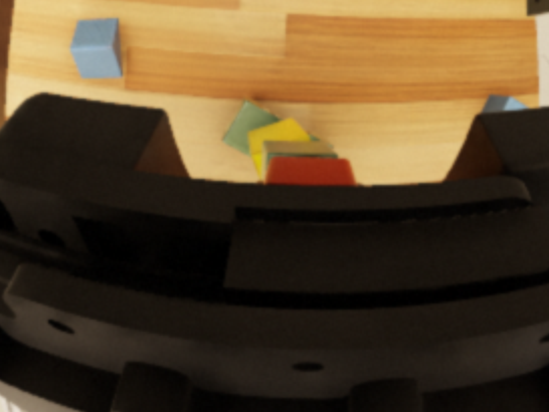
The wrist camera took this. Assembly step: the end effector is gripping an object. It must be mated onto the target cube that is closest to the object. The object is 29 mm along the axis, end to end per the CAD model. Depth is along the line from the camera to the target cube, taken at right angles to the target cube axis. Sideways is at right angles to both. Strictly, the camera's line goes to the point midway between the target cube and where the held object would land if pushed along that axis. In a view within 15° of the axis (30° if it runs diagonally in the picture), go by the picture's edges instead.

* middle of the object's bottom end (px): (308, 193)
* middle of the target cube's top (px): (301, 187)
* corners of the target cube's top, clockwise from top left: (266, 152), (339, 153), (335, 219), (263, 219)
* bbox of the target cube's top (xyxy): [263, 152, 339, 219]
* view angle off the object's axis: 22°
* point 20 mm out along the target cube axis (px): (309, 202)

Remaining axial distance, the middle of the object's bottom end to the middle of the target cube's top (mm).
Unclear from this far: probably 4 to 24 mm. A closer look would help.
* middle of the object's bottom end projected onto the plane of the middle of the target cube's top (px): (301, 180)

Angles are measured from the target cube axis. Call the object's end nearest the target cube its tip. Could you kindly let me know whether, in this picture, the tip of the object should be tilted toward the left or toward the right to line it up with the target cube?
The tip should be tilted toward the left.

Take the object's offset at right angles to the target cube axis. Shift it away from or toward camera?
Away

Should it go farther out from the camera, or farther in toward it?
Farther out from the camera, 2.8 mm.

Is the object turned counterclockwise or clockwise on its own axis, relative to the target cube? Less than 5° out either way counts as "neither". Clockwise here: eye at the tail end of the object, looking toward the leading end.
neither
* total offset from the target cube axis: 3.1 mm
